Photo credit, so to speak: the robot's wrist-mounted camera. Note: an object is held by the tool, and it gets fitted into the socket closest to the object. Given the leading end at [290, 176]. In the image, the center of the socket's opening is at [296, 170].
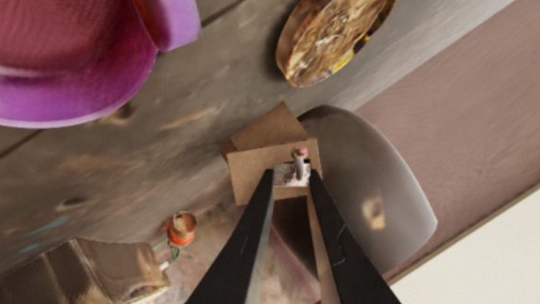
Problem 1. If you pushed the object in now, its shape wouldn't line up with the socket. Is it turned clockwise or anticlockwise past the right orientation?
It's turned clockwise past it.
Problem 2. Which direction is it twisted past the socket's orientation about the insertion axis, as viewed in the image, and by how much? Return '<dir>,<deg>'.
clockwise,10
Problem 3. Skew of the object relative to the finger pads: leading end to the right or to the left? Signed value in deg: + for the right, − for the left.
-2
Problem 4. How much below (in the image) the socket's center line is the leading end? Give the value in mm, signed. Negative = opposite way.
-0.2
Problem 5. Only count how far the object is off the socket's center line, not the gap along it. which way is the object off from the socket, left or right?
left
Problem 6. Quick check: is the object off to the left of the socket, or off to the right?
It's off to the left.
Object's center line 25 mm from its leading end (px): [294, 171]
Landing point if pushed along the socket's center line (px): [290, 170]
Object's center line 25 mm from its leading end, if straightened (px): [290, 184]
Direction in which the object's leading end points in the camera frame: [0.01, 0.08, 1.00]
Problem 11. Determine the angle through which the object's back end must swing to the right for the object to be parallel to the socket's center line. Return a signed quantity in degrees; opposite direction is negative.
-3
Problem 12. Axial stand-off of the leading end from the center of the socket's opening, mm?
Hard to tell from nearly end-on: about 17 to 35 mm. A look from the side would help.
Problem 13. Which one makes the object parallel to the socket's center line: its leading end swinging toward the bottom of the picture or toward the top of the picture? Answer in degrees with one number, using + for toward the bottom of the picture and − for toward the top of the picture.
-13
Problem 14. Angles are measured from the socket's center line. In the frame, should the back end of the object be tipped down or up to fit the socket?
down
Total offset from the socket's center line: 3.3 mm
